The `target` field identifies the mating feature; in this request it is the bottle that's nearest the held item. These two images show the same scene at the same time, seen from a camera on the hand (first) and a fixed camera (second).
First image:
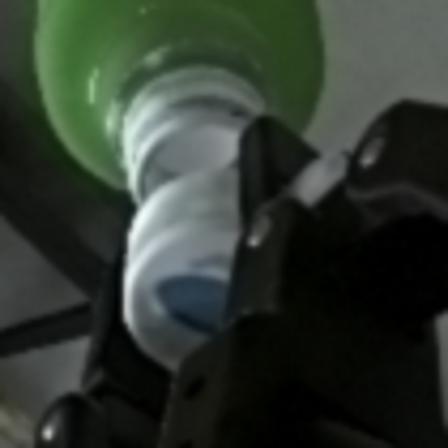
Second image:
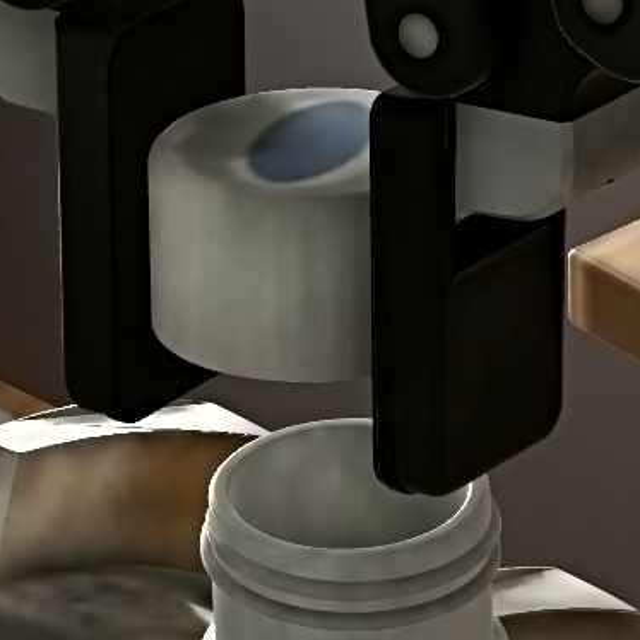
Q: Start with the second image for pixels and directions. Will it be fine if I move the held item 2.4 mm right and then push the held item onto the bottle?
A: Not yet. Swing the held item's tail end 7° to the near side, pivoting on its leading end. Then make that move, and push it straight on.
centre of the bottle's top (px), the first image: (206, 184)
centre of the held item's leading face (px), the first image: (220, 249)
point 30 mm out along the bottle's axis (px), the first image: (227, 278)
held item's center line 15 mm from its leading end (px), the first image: (220, 302)
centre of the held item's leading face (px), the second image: (318, 317)
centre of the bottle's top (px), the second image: (349, 484)
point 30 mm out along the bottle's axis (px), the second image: (341, 195)
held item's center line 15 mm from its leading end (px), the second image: (313, 162)
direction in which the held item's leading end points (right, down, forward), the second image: [0.03, 0.93, 0.37]
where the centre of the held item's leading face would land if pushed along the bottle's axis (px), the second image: (323, 488)
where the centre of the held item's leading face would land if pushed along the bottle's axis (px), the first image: (208, 196)
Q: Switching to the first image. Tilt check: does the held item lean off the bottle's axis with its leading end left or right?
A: right
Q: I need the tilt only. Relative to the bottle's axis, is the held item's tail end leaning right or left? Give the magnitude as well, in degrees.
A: left, 6°
